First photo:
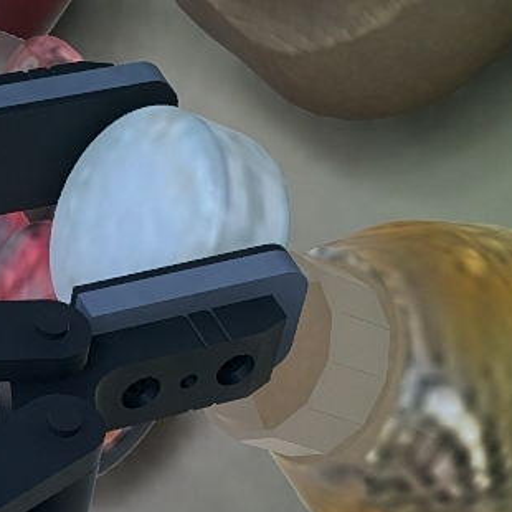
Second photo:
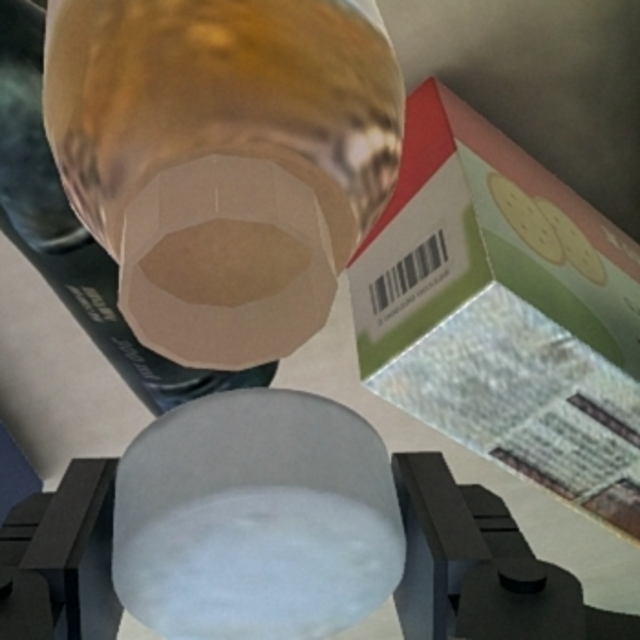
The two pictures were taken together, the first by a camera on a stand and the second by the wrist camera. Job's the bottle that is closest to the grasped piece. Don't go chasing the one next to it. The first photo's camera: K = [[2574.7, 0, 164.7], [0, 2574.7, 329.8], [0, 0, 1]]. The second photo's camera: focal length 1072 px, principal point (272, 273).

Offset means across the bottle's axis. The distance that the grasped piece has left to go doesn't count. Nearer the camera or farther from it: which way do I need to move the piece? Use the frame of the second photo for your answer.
Nearer the camera.
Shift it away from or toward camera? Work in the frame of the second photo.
Toward
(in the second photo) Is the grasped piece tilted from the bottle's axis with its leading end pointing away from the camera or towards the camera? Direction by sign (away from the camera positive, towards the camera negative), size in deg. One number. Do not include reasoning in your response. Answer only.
0
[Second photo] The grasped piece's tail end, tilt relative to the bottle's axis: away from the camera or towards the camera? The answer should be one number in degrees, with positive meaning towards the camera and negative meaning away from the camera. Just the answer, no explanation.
0
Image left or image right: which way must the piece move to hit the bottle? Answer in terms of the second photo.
Image left
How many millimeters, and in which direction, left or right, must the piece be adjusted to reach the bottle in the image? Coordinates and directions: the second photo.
2.2 mm, left
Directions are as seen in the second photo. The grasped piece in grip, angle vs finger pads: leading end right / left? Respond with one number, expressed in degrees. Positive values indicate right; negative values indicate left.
-4
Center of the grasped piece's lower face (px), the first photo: (203, 248)
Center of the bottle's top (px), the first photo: (263, 345)
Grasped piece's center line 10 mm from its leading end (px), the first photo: (159, 232)
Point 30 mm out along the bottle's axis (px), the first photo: (138, 305)
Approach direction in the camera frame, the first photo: [0.70, 0.22, 0.68]
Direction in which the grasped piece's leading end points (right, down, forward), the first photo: [0.70, 0.23, 0.67]
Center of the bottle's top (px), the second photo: (228, 297)
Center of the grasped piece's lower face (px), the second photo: (252, 477)
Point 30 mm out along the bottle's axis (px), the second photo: (235, 454)
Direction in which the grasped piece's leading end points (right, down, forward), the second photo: [-0.08, -0.67, 0.74]
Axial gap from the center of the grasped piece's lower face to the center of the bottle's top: 24.3 mm
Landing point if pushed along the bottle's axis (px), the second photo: (245, 354)
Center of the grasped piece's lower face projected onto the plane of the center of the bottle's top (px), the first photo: (302, 283)
